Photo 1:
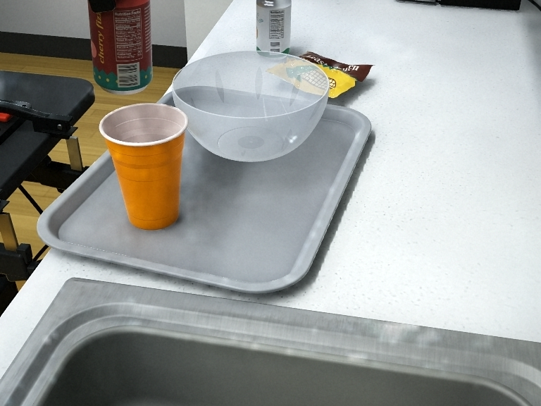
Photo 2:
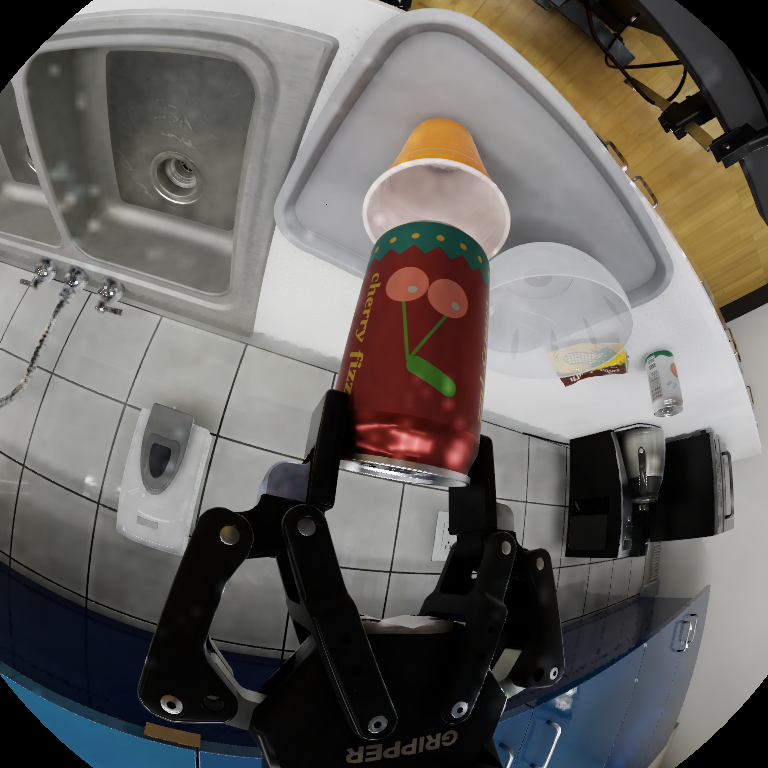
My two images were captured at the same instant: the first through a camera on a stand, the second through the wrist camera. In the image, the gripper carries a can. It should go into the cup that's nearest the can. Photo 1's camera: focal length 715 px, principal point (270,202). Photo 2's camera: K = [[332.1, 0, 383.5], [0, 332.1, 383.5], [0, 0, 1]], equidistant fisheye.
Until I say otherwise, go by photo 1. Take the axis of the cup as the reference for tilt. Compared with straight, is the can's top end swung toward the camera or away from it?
The top end is swung toward the camera.

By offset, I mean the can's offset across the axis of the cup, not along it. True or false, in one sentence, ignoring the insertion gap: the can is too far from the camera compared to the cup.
False, it is not too far from the camera.

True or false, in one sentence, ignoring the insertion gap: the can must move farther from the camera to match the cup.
True, it must move farther from the camera.

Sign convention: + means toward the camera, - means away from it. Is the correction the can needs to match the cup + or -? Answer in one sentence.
The correction is -.

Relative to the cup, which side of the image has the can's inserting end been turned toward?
Left

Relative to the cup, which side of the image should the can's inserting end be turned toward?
Right

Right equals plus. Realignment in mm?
16.1 mm

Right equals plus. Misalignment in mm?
-16.1 mm
